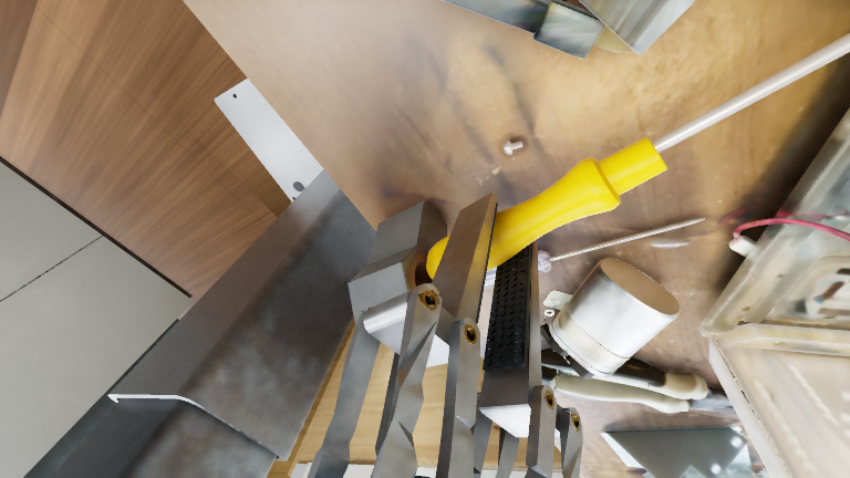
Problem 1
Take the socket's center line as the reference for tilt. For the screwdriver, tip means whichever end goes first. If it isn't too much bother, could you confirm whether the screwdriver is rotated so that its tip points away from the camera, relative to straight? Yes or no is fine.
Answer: Yes
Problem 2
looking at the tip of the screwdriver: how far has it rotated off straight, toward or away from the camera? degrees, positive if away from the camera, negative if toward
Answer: +7°
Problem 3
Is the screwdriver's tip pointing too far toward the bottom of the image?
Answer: Yes
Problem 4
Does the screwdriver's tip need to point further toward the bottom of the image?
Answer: No
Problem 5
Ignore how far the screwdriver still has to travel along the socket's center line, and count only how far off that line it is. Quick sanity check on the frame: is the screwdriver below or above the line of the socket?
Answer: Above
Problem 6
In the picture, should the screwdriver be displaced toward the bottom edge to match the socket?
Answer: Yes
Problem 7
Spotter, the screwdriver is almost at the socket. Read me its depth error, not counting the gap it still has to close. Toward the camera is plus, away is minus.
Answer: -6.2 mm
